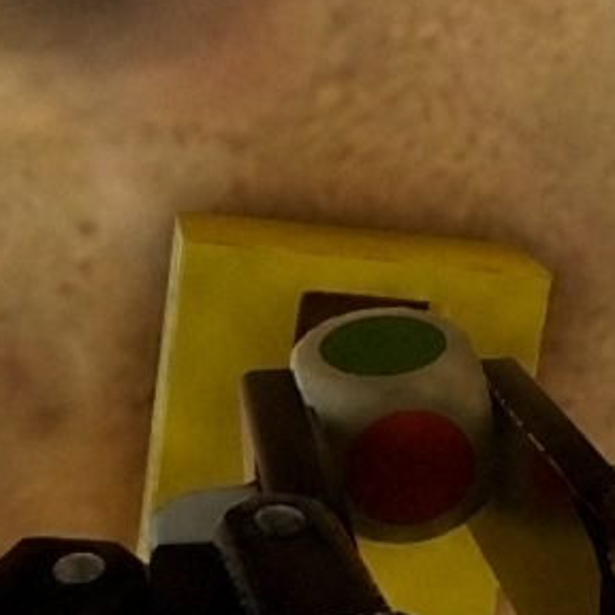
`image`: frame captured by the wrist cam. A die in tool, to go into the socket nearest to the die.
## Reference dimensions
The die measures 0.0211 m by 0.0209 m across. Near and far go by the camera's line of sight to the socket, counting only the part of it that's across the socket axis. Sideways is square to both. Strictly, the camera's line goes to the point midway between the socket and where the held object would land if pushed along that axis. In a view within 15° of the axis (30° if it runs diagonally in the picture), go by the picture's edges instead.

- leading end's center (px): (372, 380)
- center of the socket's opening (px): (366, 369)
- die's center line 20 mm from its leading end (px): (405, 462)
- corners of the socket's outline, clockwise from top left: (300, 288), (453, 303), (430, 449), (280, 434)
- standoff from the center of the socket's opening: 22.6 mm
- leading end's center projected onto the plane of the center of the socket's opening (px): (342, 326)
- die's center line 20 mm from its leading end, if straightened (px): (404, 440)
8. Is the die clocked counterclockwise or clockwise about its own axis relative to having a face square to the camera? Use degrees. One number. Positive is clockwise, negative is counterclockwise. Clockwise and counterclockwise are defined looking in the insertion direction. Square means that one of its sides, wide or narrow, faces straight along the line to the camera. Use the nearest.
15
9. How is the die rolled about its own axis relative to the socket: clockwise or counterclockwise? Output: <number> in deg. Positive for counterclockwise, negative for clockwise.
15
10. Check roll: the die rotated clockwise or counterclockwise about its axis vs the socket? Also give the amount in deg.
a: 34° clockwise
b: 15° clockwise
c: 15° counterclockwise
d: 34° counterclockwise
c
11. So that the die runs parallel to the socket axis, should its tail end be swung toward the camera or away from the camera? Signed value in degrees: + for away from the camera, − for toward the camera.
-7
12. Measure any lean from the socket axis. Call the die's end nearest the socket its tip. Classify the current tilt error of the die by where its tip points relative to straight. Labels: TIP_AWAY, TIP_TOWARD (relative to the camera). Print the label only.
TIP_TOWARD
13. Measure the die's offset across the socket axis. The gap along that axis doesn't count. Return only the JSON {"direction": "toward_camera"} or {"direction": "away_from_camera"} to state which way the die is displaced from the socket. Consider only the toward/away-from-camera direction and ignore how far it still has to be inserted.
{"direction": "toward_camera"}
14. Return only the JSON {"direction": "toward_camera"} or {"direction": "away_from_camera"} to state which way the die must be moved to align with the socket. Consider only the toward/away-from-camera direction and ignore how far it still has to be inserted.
{"direction": "away_from_camera"}
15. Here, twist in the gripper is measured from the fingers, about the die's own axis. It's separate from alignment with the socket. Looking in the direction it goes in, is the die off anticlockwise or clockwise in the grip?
anticlockwise
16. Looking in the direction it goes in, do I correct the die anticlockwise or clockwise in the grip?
clockwise
